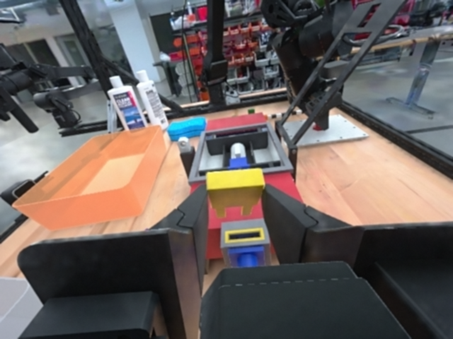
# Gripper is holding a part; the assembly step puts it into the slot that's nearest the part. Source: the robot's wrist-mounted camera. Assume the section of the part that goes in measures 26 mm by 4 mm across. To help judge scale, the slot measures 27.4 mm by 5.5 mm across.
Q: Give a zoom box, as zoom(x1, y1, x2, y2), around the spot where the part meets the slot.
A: zoom(120, 100, 310, 290)
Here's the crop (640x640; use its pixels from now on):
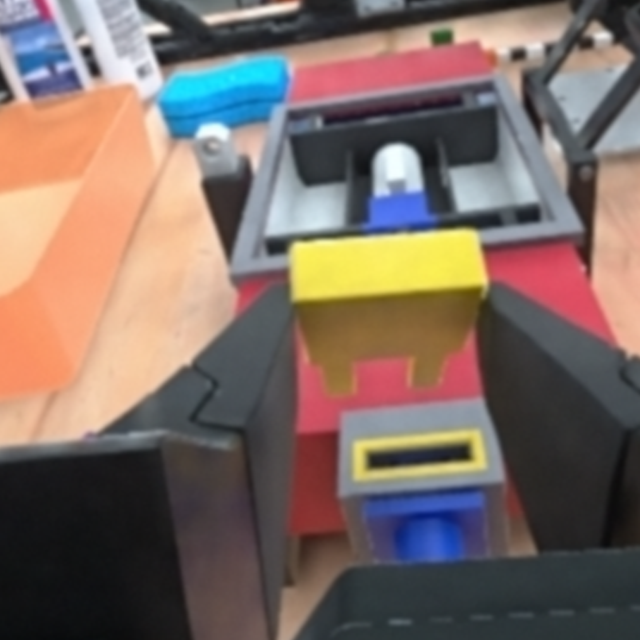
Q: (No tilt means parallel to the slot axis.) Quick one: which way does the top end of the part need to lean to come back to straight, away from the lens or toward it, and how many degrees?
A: Away from the lens, 24°
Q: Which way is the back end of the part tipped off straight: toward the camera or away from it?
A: The back end is tipped toward the camera.
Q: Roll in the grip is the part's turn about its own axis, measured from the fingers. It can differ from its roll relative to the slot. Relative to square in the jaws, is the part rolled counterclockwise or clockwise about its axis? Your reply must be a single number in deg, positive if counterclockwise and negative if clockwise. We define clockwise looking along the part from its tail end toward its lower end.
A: +2
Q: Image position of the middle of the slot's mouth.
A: (417, 454)
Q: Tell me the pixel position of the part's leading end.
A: (381, 389)
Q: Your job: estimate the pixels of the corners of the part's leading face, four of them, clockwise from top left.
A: (329, 388), (432, 379), (434, 389), (329, 398)
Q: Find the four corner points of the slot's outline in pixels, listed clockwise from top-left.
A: (364, 449), (471, 439), (474, 460), (364, 470)
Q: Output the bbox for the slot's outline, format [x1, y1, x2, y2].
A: [364, 439, 474, 470]
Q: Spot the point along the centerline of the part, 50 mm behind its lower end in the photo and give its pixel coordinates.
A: (385, 294)
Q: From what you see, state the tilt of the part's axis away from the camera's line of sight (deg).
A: 18 degrees
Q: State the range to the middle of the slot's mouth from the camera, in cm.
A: 17.9 cm
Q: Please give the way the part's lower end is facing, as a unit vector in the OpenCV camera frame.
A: [0.02, 0.53, 0.85]
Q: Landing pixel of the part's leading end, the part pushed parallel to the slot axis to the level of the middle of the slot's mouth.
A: (396, 463)
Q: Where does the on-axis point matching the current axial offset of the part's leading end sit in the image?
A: (405, 380)
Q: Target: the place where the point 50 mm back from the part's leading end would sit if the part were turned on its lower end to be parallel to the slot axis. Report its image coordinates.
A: (345, 213)
